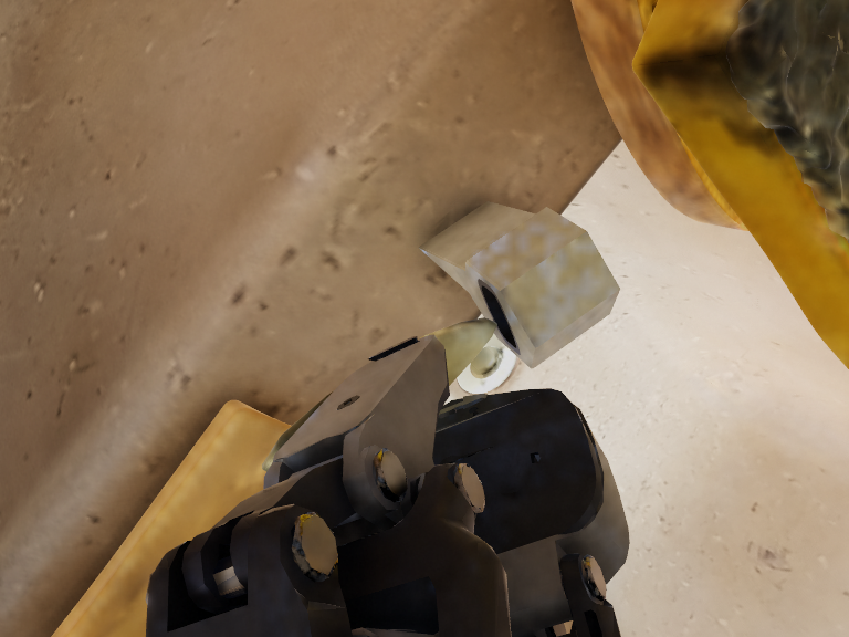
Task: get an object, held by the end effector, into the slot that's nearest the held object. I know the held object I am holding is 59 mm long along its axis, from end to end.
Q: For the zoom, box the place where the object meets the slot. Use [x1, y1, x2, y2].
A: [440, 270, 560, 390]
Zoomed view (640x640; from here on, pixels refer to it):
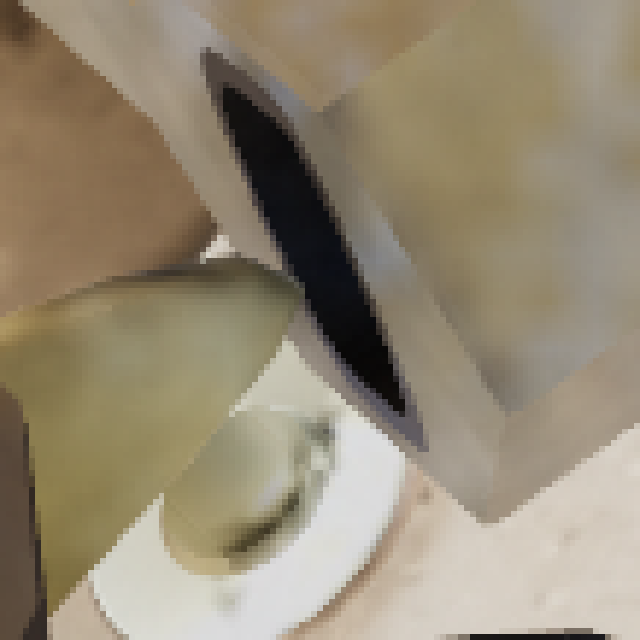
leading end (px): (294, 273)
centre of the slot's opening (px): (311, 248)
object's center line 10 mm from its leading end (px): (99, 405)
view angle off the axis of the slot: 76°
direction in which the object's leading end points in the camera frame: [0.82, -0.55, 0.15]
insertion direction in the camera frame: [0.82, -0.55, 0.16]
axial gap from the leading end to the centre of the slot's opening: 0.2 cm
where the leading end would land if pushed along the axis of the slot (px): (328, 249)
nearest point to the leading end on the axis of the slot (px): (278, 272)

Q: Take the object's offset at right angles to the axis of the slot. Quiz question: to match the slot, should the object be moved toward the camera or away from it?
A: Away from it

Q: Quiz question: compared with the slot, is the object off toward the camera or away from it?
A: Toward it
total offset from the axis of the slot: 0.2 cm
